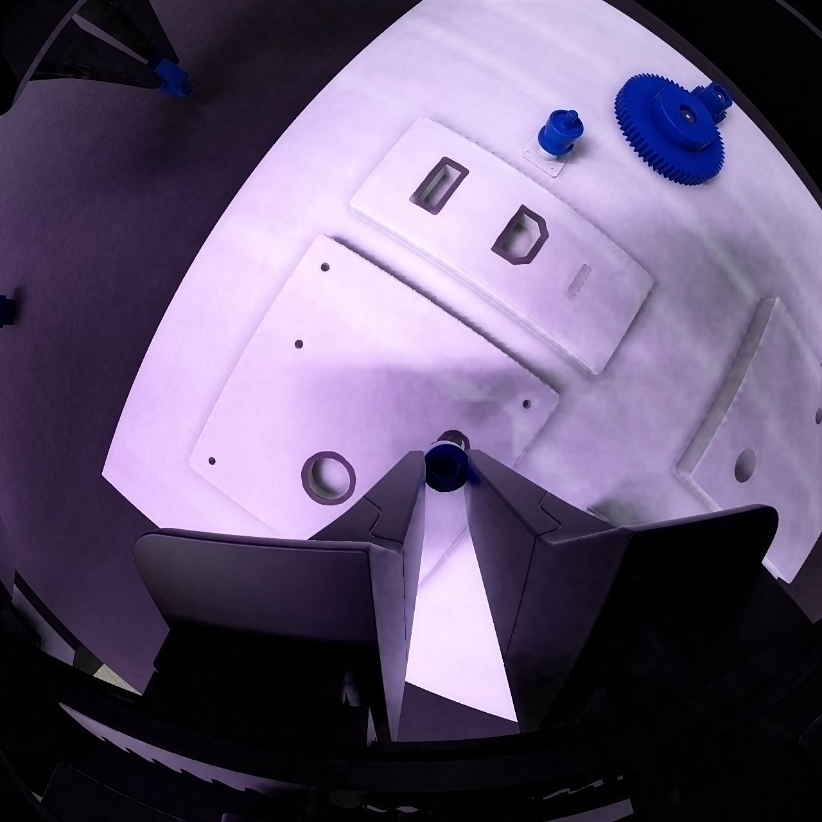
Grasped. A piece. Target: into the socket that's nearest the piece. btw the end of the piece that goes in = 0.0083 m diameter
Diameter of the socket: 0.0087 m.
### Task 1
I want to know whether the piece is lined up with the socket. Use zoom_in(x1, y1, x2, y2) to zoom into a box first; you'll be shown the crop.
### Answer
zoom_in(400, 390, 500, 490)
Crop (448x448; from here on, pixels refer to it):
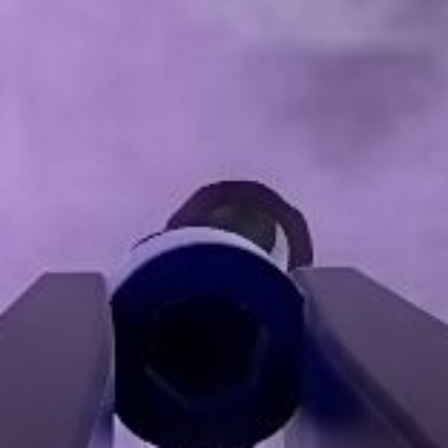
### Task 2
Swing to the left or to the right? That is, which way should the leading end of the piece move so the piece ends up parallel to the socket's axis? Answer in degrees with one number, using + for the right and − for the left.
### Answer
+1
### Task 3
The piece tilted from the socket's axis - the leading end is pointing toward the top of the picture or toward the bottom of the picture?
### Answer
down
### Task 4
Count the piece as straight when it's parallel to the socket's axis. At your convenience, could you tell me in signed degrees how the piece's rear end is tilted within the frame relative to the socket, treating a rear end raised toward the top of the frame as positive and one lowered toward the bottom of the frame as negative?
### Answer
+6°
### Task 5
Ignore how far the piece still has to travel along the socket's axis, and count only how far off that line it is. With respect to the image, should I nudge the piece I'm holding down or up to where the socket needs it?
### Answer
down
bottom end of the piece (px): [172, 284]
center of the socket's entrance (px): [236, 257]
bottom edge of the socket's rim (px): [235, 308]
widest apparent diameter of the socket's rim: 107 px
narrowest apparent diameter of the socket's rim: 102 px
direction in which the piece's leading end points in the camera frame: [0.00, -0.03, 1.00]
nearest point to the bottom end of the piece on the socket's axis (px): [254, 304]
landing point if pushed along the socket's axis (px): [163, 239]
